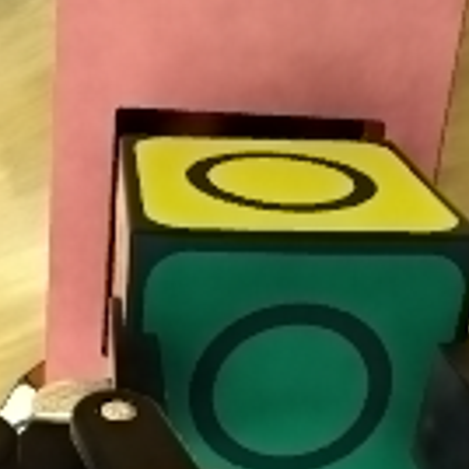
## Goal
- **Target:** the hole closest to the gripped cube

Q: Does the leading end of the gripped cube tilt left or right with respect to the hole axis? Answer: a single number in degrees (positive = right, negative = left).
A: -3
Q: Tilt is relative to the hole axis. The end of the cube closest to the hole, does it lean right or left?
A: It leans left.
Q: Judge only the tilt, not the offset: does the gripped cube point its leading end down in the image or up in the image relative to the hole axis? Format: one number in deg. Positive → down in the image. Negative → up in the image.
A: -7
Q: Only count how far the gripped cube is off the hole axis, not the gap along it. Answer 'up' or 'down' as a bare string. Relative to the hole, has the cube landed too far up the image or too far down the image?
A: down
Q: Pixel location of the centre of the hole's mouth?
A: (236, 245)
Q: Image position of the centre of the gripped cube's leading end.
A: (243, 263)
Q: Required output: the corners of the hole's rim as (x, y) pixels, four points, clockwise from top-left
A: (114, 106), (387, 121), (348, 373), (101, 357)
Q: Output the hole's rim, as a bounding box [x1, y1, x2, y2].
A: [101, 106, 387, 373]
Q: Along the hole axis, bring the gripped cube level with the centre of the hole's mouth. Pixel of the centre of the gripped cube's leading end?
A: (240, 256)
